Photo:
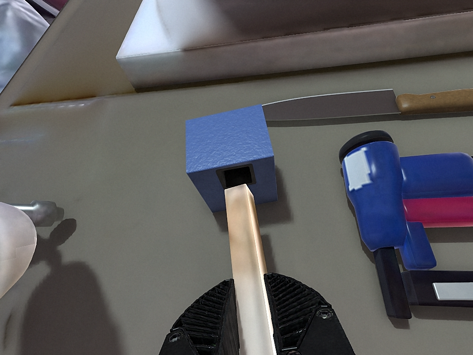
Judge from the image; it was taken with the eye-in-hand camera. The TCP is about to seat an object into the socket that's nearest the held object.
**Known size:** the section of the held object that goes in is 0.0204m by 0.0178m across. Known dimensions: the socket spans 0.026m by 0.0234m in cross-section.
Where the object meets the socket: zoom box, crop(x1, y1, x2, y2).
crop(130, 130, 320, 320)
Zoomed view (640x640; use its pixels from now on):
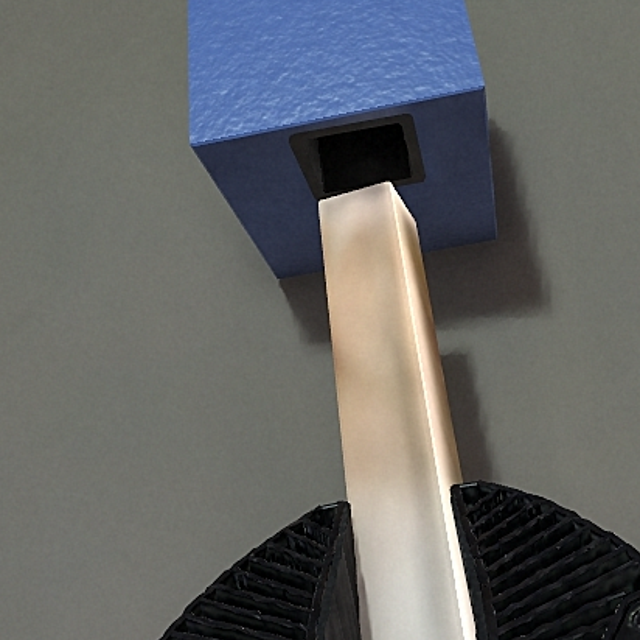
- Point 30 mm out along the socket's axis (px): (376, 272)
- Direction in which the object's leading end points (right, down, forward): [-0.11, -0.80, 0.59]
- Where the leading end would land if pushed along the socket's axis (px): (360, 157)
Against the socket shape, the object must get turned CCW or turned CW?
CW
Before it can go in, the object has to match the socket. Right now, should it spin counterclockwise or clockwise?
clockwise
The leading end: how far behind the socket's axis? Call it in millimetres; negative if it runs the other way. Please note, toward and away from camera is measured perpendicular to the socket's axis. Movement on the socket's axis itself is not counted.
-0.9
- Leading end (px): (367, 209)
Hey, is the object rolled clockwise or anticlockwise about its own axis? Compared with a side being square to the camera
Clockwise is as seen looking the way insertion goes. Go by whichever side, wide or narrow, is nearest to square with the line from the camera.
Anticlockwise
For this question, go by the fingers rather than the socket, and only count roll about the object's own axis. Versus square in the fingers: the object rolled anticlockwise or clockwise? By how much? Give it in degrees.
11 degrees anticlockwise
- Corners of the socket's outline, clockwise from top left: (301, 140), (400, 120), (414, 177), (324, 194)
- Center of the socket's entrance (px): (360, 159)
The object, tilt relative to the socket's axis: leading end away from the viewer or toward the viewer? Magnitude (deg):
4 degrees away
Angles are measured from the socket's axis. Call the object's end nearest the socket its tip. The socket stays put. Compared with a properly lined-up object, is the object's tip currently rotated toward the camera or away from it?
The tip is rotated 4° away from the camera.
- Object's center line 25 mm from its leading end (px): (380, 306)
